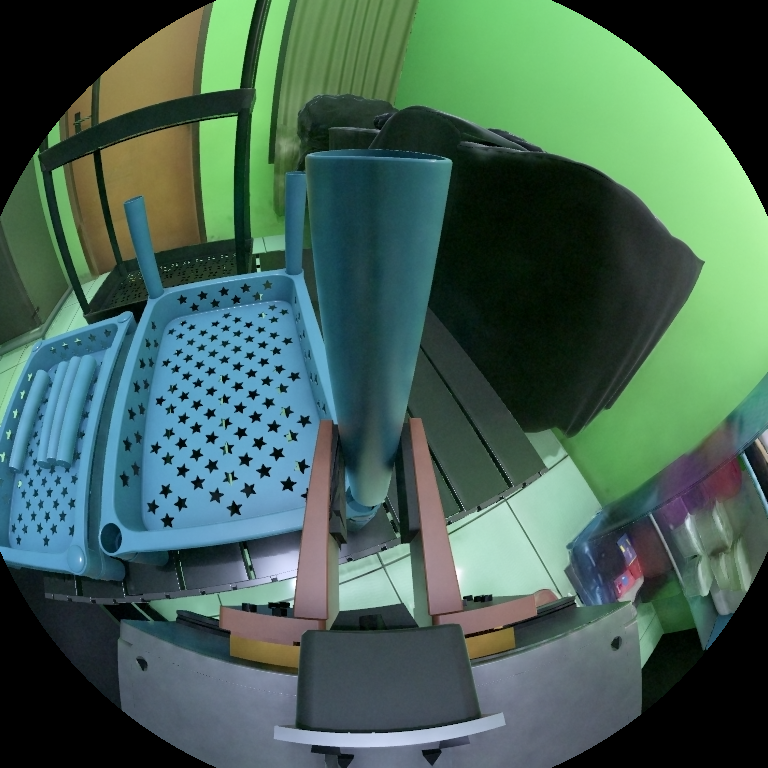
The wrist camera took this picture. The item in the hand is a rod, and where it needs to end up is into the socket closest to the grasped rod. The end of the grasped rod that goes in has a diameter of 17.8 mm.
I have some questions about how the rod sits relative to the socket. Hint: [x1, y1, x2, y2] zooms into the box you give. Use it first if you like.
[290, 410, 450, 570]
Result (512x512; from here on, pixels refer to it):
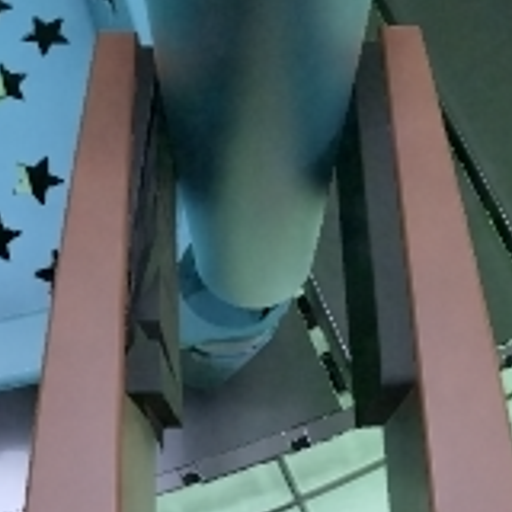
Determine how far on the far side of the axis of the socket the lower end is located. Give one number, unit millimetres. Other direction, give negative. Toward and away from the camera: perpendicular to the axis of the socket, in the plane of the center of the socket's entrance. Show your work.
Lower end at (253, 256), socket at (231, 276)
Gap along the axis ≈ 28.8 mm
Pushed straight in, it lands at (233, 306)
Its miss has a component of 27.7 px toward the camera
Scale that way ≈ 5.17 px/mm
Offset = 27.7 / 5.17 = 5.4 mm
Final answer: -5.4
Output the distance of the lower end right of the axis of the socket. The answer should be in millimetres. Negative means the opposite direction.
2.2
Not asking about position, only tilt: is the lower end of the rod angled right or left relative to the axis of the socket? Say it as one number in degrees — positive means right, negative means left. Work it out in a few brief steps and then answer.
Lower end at (253, 256)
50 mm back along its center line: (255, 95)
If it were straight, that would be at (315, 101)
The difference has a component of 58.4 px left
At about 9.61 px/mm, that's 58.4 / 9.61 = 6.1 mm
Its tail end leans asin(6.1 / 50) = 7° that way, so its lower end points right
Final answer: 7
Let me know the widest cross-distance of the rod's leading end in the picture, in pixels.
117
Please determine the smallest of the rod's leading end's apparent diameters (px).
107
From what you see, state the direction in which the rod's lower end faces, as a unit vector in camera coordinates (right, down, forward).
[-0.05, 0.65, 0.76]
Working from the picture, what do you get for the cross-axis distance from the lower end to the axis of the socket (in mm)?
5.8
